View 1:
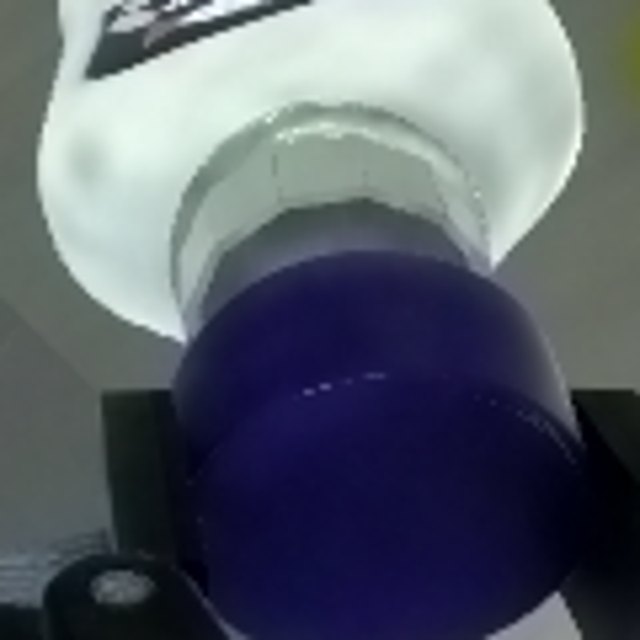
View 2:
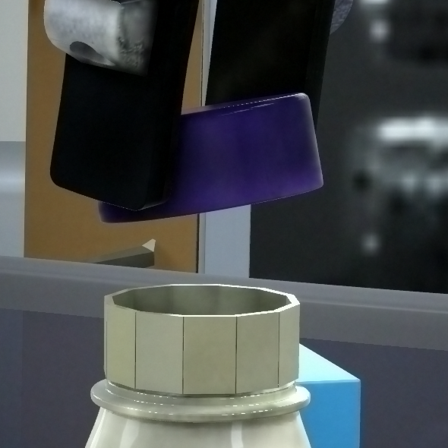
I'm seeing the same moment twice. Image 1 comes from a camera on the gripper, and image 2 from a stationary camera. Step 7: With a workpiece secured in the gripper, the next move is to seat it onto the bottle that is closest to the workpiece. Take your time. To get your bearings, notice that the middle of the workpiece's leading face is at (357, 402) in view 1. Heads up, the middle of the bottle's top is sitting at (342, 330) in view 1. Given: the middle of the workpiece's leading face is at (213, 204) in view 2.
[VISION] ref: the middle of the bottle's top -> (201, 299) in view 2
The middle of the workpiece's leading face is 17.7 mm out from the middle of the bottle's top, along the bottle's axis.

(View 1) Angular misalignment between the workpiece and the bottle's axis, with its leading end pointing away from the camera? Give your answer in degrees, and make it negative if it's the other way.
-11
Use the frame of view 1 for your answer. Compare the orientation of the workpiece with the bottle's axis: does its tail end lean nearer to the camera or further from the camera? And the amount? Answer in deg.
11° further
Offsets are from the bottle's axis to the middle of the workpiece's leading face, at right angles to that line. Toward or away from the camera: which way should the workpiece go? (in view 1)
Away from the camera
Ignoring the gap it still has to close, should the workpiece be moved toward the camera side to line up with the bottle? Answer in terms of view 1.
No
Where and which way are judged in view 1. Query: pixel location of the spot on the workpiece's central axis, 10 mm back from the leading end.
(372, 474)
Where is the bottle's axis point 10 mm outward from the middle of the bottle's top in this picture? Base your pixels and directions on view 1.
(352, 378)
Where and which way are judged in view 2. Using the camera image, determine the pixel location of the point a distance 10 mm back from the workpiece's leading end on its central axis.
(203, 150)
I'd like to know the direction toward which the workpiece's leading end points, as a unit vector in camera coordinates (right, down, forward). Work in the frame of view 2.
[0.17, 0.98, 0.06]
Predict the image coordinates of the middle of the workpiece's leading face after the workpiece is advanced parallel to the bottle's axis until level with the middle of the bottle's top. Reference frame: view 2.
(211, 300)
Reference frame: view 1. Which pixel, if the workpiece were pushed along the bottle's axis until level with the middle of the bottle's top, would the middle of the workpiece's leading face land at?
(338, 315)
